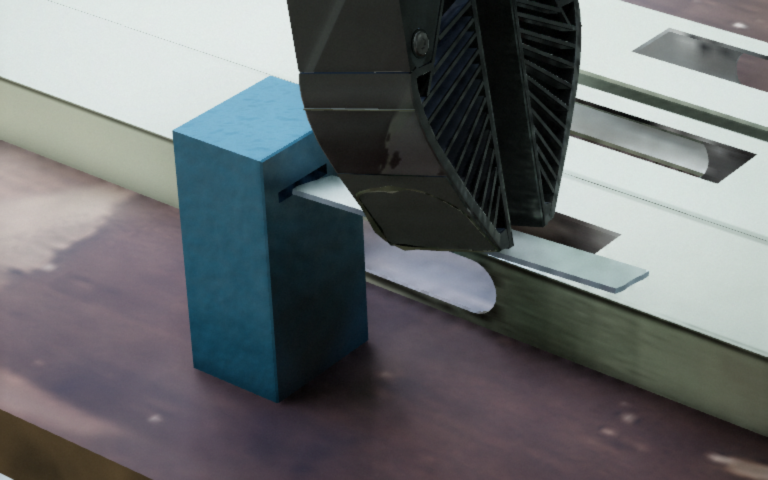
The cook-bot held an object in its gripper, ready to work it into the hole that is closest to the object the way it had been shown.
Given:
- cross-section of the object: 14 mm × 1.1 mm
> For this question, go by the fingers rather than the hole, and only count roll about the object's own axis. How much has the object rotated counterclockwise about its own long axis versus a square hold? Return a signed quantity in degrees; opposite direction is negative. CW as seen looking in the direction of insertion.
-6

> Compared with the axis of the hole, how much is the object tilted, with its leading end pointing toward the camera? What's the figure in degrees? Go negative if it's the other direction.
+3

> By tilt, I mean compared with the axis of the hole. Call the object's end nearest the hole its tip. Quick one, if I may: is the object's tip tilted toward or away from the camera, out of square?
Toward

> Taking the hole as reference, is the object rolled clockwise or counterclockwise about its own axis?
Clockwise

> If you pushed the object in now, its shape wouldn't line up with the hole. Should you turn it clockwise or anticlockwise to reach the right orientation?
Turn it anticlockwise.

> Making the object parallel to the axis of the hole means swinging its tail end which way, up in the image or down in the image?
Down

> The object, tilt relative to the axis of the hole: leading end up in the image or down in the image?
Down

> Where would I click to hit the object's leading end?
[310, 183]

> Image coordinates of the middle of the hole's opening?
[302, 183]

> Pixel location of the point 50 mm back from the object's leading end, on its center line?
[518, 247]

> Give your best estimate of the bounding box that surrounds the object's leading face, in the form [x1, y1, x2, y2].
[289, 174, 330, 193]

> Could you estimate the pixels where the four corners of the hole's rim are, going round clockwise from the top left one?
[278, 192], [326, 163], [327, 173], [278, 203]

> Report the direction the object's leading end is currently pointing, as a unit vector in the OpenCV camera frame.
[-0.83, -0.26, 0.50]

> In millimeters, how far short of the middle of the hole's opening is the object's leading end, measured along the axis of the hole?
2.0 mm

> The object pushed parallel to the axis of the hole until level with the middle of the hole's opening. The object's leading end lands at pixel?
[302, 181]

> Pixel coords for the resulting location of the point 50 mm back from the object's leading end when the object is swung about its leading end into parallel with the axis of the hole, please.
[508, 254]
